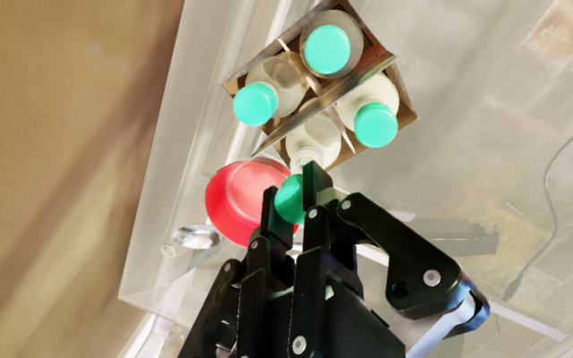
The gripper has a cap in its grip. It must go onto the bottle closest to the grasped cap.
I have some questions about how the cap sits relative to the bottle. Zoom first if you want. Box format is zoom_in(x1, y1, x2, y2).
zoom_in(260, 120, 360, 220)
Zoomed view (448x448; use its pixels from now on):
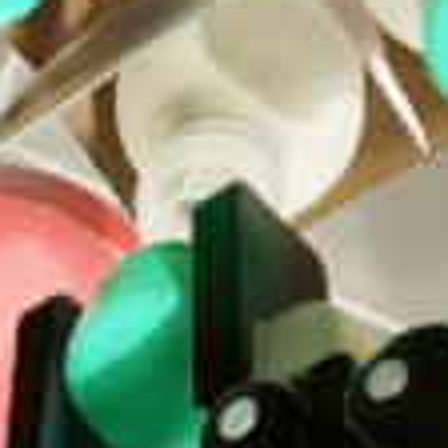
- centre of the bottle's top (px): (201, 249)
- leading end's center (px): (185, 323)
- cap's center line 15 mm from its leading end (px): (163, 376)
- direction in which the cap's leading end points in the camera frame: [0.23, -0.42, 0.88]
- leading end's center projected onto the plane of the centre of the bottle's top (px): (204, 249)
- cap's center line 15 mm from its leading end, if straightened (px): (171, 377)
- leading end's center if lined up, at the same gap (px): (182, 323)

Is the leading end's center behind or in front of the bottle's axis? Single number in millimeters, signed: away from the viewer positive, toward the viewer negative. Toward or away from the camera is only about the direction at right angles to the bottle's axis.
-0.2

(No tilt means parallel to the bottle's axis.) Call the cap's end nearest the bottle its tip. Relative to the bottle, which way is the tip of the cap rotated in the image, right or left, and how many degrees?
Right, 3.9 degrees

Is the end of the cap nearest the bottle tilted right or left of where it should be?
right

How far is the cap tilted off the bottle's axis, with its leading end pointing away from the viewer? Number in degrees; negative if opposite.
-0.9
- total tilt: 4.0 degrees
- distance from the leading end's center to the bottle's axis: 0.4 mm
